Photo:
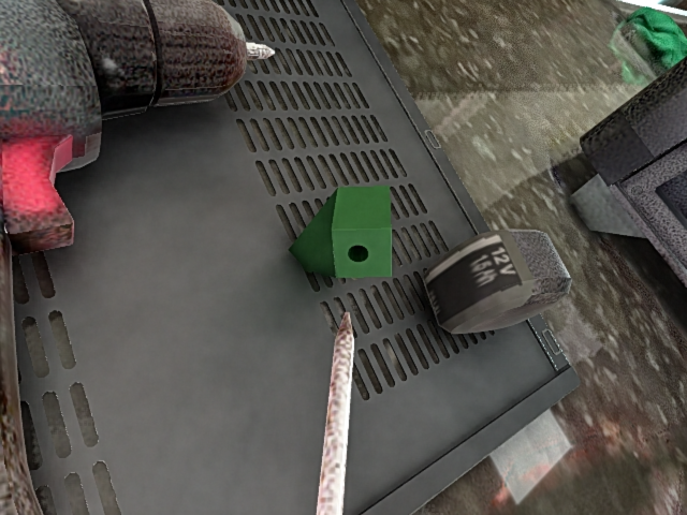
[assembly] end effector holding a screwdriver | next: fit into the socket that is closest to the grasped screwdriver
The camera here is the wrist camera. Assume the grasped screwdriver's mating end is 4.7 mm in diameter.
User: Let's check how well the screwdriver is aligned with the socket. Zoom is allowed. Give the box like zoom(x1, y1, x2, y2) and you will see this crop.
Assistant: zoom(260, 180, 480, 400)
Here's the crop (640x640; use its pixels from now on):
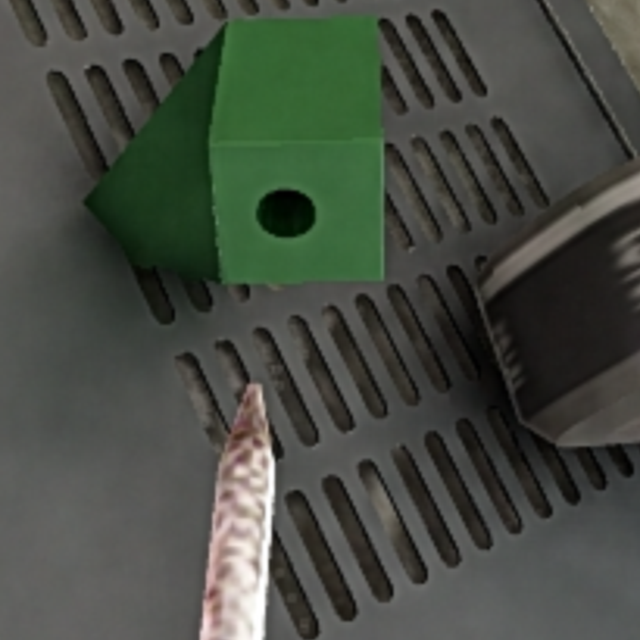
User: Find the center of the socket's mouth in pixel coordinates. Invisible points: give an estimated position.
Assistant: (286, 213)
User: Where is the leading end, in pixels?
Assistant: (254, 387)
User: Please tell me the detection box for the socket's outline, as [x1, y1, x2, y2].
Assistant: [256, 189, 316, 238]
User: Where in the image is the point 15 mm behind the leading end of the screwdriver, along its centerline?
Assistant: (241, 525)
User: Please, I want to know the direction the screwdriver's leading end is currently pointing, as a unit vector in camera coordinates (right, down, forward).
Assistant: [0.08, -0.67, 0.74]
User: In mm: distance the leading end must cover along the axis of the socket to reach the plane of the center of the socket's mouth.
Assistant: 26.7 mm
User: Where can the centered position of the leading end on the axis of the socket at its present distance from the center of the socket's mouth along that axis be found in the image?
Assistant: (275, 385)
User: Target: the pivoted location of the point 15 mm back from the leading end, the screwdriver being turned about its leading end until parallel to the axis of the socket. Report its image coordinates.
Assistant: (243, 513)
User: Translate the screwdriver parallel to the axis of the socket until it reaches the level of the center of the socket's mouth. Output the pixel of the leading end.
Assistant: (268, 216)
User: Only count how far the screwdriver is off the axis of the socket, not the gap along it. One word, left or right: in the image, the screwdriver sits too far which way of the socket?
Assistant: left
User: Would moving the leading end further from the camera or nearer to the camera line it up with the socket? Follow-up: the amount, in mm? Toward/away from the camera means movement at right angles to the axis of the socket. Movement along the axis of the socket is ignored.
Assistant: 0.4 mm nearer
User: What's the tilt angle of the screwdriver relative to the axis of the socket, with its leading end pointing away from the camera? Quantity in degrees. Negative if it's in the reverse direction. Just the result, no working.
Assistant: -6
